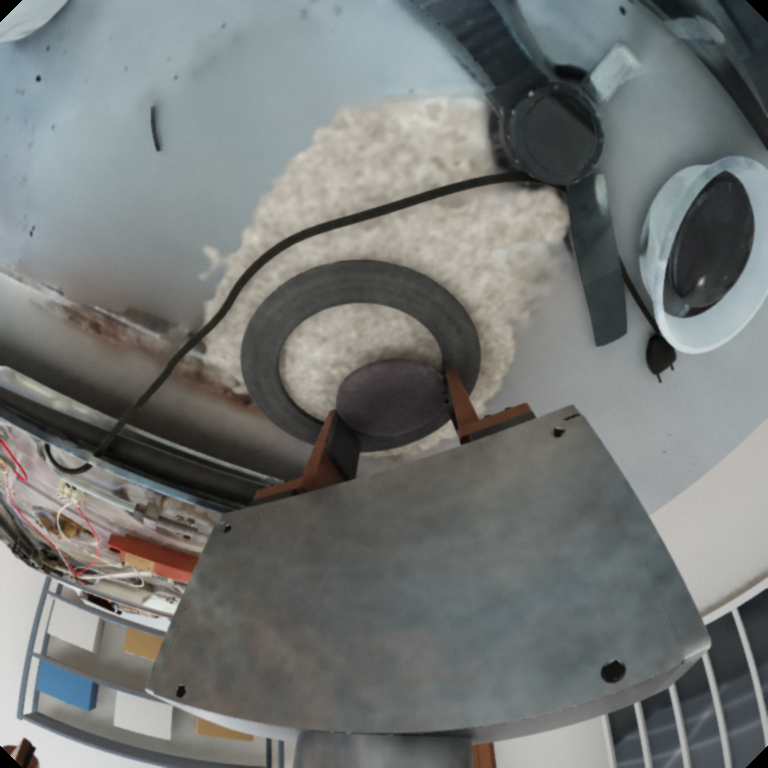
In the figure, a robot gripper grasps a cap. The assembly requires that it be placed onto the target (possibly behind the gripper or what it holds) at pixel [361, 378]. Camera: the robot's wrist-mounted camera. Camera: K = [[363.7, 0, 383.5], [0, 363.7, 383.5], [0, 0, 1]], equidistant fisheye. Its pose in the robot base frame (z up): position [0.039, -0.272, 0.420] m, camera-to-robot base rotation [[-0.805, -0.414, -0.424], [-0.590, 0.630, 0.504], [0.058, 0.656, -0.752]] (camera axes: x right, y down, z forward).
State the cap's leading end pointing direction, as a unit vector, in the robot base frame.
[0.09, -0.06, -0.99]

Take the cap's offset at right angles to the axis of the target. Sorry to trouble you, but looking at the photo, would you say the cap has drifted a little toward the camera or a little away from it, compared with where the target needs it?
away

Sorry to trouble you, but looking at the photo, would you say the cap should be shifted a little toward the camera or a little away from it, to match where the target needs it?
toward

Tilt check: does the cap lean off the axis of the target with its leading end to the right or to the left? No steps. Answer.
left

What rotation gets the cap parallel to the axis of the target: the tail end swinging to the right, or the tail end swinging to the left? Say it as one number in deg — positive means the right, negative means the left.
-2

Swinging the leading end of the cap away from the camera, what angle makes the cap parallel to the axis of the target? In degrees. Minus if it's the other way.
+6

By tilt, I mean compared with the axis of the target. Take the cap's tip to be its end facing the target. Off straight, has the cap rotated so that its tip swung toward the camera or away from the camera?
Toward the camera

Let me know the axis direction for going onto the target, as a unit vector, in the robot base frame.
[0.00, 0.00, -1.00]

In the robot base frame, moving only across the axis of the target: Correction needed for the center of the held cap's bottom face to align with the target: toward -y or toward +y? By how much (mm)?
1 mm +y

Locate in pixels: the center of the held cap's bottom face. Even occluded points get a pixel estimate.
[391, 397]

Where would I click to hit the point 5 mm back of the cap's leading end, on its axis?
[392, 404]

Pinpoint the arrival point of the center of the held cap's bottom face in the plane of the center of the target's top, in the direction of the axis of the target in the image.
[390, 392]

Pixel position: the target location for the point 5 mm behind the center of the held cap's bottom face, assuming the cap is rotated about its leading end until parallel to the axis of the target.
[391, 404]
